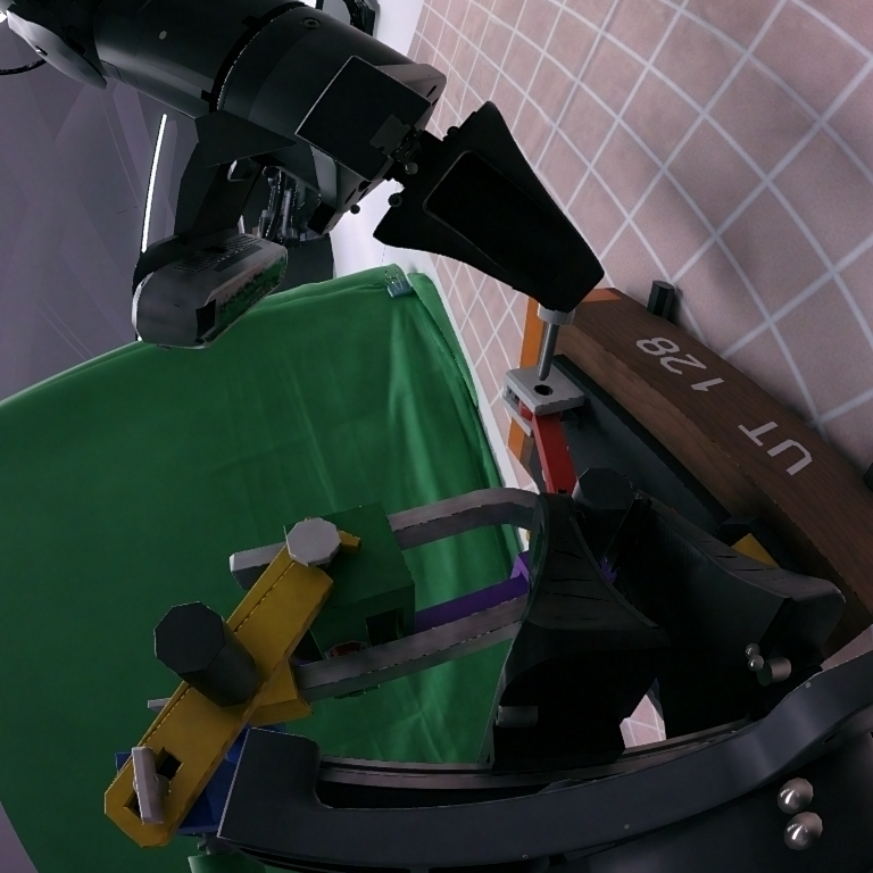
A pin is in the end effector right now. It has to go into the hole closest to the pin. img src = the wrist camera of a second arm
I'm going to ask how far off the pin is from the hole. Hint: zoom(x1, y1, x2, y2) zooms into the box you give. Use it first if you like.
zoom(460, 300, 580, 420)
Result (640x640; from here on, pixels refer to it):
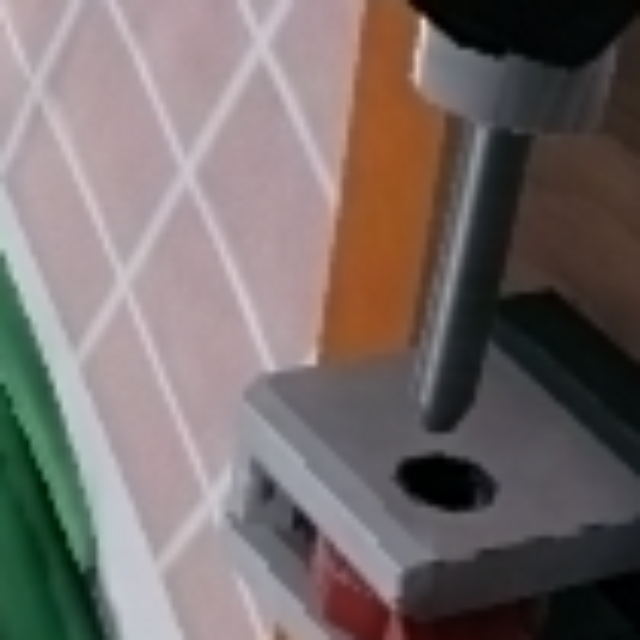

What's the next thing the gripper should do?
Tilt the pin's back end 2 degrees left and 8 degrees to the near side, pivoting on its leading end. Move the pin 2 mm right and 2 mm to the far side. Then guide it straight in.
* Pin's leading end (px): [435, 428]
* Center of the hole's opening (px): [446, 483]
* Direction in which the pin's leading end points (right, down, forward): [-0.10, 0.84, 0.54]
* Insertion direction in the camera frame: [-0.02, 0.76, 0.65]
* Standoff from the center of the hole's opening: 6 mm
